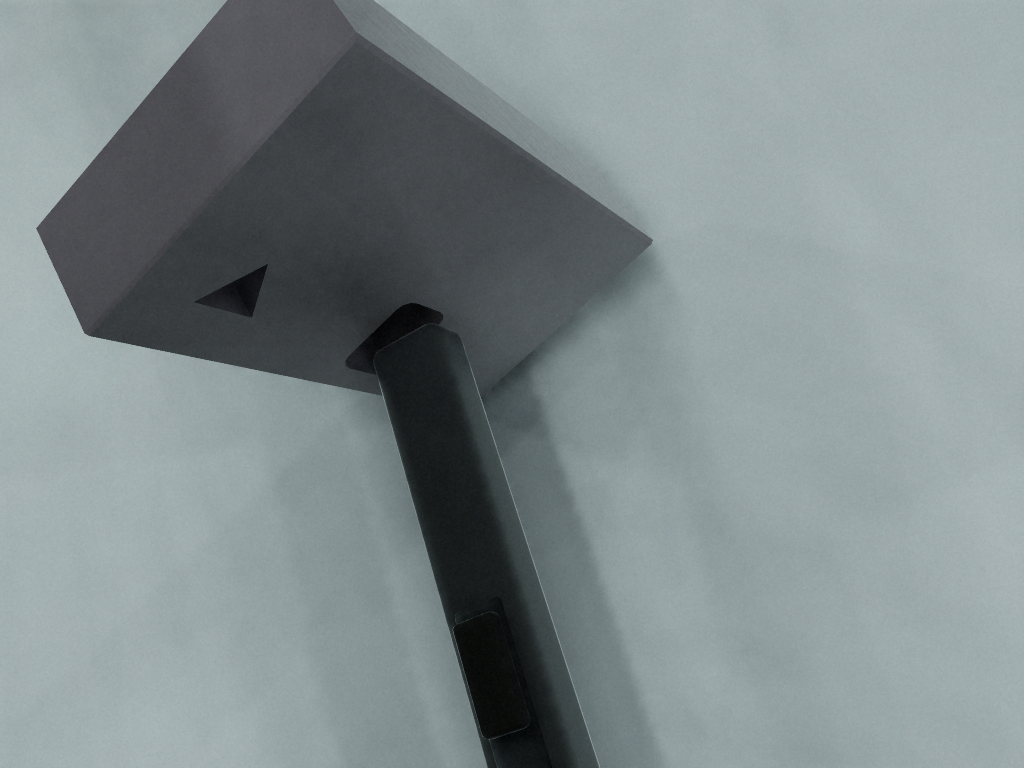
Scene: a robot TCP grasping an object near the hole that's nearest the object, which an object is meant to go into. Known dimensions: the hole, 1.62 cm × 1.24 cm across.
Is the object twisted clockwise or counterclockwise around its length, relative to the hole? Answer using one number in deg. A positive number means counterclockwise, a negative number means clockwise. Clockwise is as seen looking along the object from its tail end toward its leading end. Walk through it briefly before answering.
Across its leading end, its midline runs from (383, 358) to (446, 321)
Matched to the hole, that would run from (383, 358) to (446, 321)
So it's rolled about 0°
Final answer: 0

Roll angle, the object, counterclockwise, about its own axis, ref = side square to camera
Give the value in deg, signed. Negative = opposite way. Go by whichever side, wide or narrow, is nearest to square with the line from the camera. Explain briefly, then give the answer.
Across its leading end, its midline runs from (383, 358) to (446, 321)
Square to the camera, that would run from (375, 352) to (453, 329)
So it's rolled about 30° counterclockwise
Final answer: 30

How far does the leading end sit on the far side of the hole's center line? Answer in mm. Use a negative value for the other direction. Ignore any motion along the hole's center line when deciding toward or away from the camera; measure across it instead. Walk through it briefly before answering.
Leading end at (414, 340), hole at (394, 340)
Gap along the axis ≈ 3.6 mm
Pushed straight in, it lands at (403, 323)
Its miss has a component of 8.9 px to the near side
Scale that way ≈ 3.04 px/mm
Offset = 8.9 / 3.04 = 2.9 mm
Final answer: -2.9

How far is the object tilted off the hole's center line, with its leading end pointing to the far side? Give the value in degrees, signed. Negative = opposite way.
-3

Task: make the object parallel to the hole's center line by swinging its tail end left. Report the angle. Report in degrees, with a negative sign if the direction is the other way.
-14

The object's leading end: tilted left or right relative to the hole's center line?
right

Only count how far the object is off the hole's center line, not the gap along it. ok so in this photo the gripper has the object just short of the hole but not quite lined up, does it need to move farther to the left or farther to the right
farther to the left
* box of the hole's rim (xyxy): [338, 299, 449, 376]
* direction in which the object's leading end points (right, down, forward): [-0.30, -0.88, 0.36]
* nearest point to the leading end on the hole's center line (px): (405, 356)
